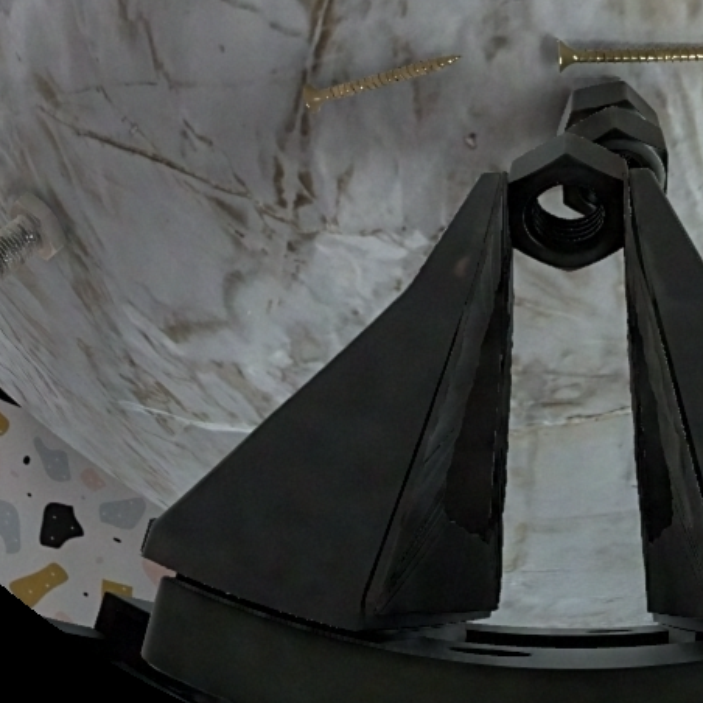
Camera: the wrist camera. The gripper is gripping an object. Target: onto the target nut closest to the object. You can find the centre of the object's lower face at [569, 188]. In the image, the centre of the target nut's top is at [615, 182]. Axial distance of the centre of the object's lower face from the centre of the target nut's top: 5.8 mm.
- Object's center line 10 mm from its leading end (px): [568, 213]
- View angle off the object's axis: 27°
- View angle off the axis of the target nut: 33°
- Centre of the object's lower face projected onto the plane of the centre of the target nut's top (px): [570, 172]
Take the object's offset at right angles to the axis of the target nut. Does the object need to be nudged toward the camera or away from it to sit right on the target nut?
Away from it
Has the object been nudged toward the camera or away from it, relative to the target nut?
Toward it
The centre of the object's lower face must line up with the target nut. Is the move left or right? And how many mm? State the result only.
8.7 mm right
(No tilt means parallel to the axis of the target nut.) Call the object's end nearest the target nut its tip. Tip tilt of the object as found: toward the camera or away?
As found, the tip is tilted 7° away from the camera.
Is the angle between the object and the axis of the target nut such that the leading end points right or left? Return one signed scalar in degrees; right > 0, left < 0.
0
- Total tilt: 7°
